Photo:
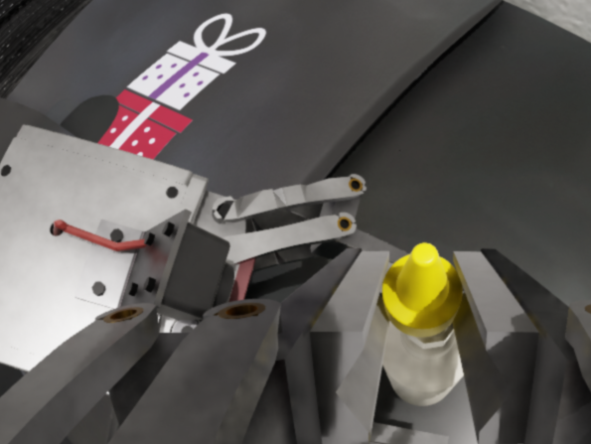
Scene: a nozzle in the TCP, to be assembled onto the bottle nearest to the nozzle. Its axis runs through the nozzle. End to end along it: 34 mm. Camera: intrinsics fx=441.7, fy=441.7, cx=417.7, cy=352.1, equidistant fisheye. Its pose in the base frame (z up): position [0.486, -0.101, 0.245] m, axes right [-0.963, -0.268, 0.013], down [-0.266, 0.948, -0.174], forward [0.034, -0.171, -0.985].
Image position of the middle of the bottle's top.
(430, 317)

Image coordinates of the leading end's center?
(421, 301)

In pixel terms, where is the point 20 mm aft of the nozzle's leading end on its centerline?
(423, 277)

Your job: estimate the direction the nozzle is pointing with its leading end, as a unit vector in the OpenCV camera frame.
[-0.01, 0.17, 0.99]

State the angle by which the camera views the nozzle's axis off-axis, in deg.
16

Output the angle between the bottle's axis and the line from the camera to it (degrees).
15

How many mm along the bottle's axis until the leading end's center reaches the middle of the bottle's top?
Hard to tell from nearly end-on: probably 1 to 15 mm. A look from the side would settle it.

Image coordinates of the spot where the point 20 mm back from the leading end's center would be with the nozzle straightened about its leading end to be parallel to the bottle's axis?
(423, 276)

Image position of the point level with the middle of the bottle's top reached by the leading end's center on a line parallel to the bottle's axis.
(420, 310)

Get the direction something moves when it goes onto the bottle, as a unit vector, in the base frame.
[0.00, 0.00, -1.00]

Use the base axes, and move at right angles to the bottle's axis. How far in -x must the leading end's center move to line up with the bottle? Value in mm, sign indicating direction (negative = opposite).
+3.2

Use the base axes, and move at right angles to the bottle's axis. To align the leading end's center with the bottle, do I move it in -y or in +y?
+y

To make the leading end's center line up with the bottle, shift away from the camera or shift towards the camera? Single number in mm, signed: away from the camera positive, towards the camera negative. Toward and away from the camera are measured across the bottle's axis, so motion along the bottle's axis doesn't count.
-1.9

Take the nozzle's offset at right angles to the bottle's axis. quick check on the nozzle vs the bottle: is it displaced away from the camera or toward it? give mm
away from the camera, 1.9 mm

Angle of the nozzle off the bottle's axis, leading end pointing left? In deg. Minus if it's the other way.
0

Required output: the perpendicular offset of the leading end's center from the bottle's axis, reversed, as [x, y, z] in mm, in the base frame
[-3.2, 1.4, 0.0]

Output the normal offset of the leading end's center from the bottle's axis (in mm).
3.5
